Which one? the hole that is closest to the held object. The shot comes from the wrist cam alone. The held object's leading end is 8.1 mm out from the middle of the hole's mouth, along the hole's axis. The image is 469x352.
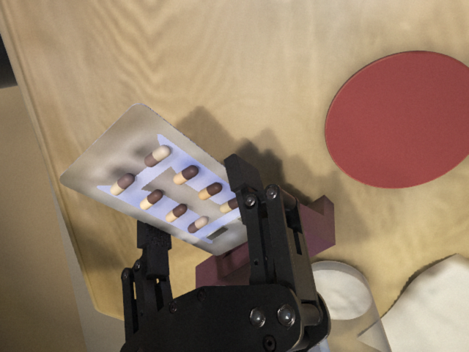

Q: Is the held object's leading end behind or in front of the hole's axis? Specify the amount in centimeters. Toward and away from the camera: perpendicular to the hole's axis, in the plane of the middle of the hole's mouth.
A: In front, 1.1 cm
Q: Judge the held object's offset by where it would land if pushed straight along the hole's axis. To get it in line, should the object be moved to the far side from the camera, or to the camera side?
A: To the far side from the camera, 11 mm.
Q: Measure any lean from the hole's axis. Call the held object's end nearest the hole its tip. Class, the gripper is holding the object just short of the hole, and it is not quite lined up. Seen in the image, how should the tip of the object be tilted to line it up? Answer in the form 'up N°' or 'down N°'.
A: up 7.1°
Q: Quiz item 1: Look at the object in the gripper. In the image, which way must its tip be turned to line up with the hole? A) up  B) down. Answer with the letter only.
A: A
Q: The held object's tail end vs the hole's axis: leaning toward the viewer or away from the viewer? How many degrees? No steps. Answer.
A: Toward, 6.9 degrees
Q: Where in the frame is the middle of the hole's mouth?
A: (249, 239)
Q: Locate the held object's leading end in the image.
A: (252, 238)
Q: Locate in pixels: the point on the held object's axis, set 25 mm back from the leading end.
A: (227, 223)
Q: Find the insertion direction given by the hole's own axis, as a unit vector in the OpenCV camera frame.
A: [0.75, 0.38, 0.54]
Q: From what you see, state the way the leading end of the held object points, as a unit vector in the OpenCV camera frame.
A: [0.63, 0.49, 0.60]
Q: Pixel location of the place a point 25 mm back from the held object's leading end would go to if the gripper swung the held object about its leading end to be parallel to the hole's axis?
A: (222, 227)
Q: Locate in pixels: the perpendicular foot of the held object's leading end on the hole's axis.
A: (241, 236)
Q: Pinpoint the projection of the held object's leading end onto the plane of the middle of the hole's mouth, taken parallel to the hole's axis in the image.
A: (261, 241)
